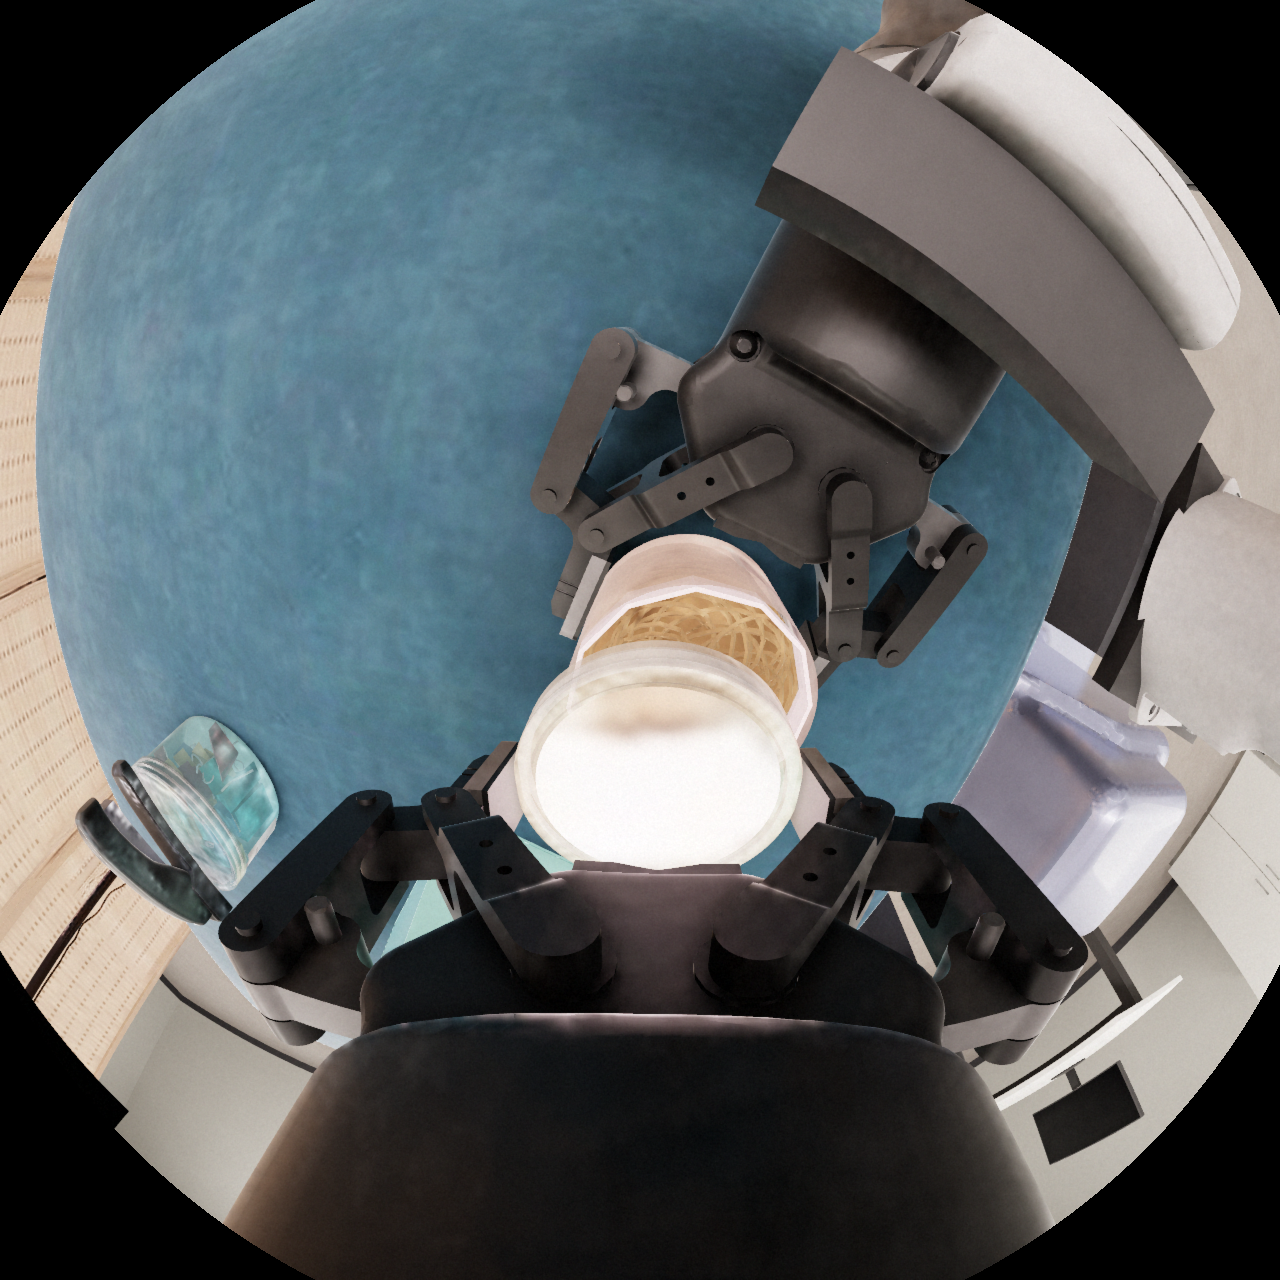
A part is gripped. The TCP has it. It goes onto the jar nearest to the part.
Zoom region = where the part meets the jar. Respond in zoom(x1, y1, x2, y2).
zoom(380, 480, 840, 940)
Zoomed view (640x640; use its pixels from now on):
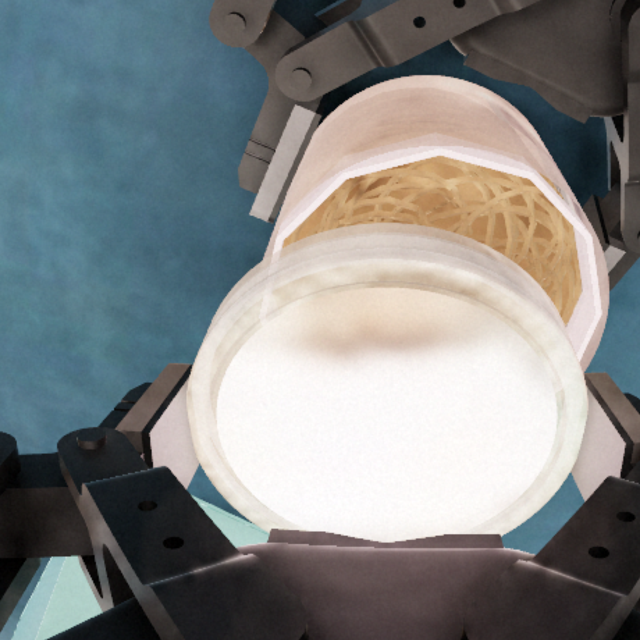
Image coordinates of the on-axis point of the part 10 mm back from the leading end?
x=386, y=424
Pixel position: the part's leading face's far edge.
x=399, y=520
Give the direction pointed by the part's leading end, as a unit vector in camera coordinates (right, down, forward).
[0.04, -0.40, 0.92]
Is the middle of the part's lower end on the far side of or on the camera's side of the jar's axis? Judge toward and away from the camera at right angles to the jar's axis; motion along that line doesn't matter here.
Far side
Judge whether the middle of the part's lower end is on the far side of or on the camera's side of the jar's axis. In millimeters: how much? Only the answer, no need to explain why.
16 mm to the far side
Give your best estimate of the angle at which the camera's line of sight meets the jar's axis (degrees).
32
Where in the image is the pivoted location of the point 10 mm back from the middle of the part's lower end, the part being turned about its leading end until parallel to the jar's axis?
x=388, y=424
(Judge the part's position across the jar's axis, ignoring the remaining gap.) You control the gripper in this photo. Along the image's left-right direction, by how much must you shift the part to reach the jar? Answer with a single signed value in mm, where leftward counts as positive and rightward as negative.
-10 mm
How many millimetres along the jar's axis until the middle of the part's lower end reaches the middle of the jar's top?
6 mm
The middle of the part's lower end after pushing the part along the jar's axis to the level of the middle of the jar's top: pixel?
x=386, y=379
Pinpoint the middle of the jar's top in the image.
x=429, y=317
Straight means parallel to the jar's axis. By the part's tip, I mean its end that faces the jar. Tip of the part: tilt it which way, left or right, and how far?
2° to the left
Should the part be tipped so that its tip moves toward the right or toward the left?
Its tip should move toward the left.
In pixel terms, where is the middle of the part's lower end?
x=387, y=395
